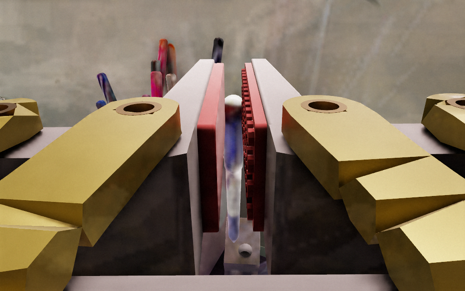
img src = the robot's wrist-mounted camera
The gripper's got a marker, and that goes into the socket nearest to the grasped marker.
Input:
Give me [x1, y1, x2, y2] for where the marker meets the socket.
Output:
[200, 191, 300, 291]
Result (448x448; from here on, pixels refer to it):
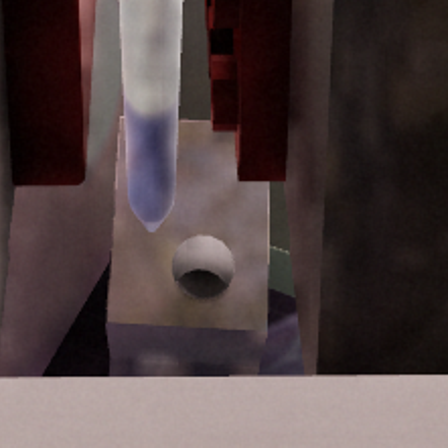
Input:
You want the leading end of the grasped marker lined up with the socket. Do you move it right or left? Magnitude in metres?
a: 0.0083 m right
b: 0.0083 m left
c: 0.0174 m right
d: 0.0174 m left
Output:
a
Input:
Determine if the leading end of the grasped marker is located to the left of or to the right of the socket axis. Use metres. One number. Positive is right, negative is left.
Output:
-0.0083
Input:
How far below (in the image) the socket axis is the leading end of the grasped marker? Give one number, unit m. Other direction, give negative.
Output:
-0.0017
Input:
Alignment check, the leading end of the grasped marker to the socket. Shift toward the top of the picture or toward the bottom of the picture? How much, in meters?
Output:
down, 0.0017 m
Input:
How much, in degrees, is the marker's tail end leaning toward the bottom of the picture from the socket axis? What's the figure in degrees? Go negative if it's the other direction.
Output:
-1
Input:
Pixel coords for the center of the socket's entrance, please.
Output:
(203, 266)
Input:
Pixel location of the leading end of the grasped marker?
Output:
(151, 226)
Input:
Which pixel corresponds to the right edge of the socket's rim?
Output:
(234, 266)
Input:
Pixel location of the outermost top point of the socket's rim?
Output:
(202, 234)
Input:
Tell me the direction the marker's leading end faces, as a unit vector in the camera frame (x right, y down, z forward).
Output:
[0.00, 0.54, 0.84]
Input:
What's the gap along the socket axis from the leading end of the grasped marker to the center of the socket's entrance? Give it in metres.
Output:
Hard to tell when looking along the axis: probably 0.0070 to 0.0340 m. A side view would help.
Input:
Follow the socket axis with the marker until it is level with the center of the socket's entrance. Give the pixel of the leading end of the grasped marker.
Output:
(152, 256)
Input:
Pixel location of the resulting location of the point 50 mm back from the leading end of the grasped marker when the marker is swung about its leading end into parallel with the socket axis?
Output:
(148, 115)
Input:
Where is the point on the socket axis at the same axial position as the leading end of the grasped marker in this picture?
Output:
(205, 237)
